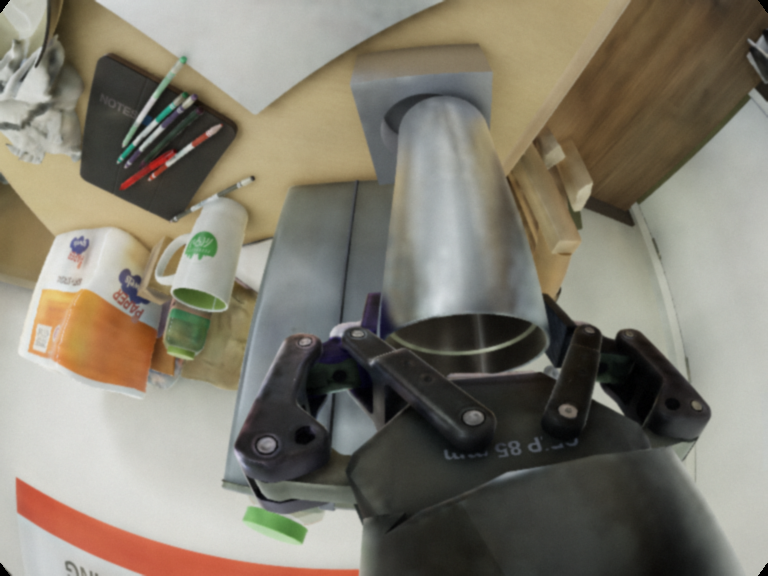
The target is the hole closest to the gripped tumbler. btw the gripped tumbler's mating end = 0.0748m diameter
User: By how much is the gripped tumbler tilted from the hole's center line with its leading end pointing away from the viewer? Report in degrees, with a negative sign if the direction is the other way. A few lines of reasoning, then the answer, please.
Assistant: If it were straight, the gripped tumbler would be seen about 38° from end-on
It's seen about 30° from end-on
Its tail end leans 38 - 30 = 8° toward the viewer, so its leading end points away from the viewer
Final answer: 8

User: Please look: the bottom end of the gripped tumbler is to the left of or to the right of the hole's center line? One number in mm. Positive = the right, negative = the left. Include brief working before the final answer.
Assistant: Leading end at (443, 134), hole at (427, 132)
Gap along the axis ≈ 6.6 mm
Pushed straight in, it lands at (442, 130)
Its miss has a component of 15.4 px to the right
Scale that way ≈ 1.17 px/mm
Offset = 15.4 / 1.17 = 13.2 mm
Final answer: 13.2

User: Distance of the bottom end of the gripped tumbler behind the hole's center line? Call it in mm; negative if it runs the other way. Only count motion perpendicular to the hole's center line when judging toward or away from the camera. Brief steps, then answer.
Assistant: Leading end at (443, 134), hole at (427, 132)
Gap along the axis ≈ 6.6 mm
Pushed straight in, it lands at (442, 130)
Its miss has a component of 0.8 px toward the viewer
Scale that way ≈ 0.9 px/mm
Offset = 0.8 / 0.9 = 0.9 mm
Final answer: -0.9

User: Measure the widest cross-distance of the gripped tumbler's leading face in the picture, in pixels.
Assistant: 88

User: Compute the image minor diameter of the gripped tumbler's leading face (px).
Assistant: 74

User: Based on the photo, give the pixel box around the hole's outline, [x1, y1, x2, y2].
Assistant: [381, 93, 473, 165]

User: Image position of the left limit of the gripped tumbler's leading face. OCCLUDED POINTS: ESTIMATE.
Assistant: (399, 139)

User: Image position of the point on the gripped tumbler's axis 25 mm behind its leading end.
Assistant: (445, 150)

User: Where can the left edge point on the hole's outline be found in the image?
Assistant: (381, 137)

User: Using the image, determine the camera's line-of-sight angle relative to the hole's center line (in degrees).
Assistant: 38

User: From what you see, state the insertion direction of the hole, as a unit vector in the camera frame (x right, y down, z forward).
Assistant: [0.04, -0.90, 0.42]

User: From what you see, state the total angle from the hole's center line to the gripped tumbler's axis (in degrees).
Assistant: 8

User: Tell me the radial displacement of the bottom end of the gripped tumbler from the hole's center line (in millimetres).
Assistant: 13.2
